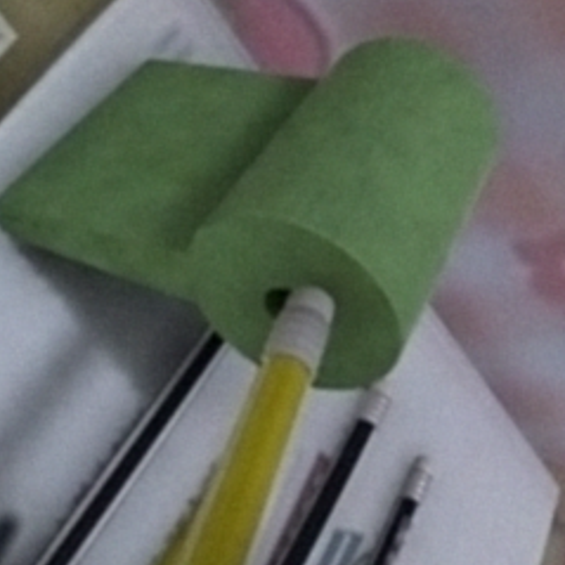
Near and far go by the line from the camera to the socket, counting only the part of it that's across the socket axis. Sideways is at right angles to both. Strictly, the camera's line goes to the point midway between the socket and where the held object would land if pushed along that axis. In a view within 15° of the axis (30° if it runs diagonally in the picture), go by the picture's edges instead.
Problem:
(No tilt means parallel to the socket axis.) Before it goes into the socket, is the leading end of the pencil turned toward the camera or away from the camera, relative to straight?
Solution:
away
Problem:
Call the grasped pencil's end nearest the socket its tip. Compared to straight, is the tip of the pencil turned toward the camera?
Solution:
No
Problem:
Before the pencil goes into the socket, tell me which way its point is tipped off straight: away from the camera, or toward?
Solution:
Away
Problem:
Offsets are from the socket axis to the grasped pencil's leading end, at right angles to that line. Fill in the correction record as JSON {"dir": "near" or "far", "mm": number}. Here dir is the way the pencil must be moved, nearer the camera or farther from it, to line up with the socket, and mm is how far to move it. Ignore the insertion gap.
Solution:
{"dir": "far", "mm": 5.8}
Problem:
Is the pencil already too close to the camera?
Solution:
Yes
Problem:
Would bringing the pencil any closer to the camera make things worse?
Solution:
Yes
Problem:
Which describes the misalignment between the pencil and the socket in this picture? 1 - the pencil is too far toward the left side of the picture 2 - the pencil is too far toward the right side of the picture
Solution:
2
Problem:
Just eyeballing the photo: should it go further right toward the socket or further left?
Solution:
It should go further left.
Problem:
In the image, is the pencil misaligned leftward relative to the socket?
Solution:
No
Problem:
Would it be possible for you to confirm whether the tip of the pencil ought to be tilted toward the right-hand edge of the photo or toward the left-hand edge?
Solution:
It ought to be tilted toward the right-hand edge.
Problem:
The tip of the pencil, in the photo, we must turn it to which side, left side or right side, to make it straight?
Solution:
right
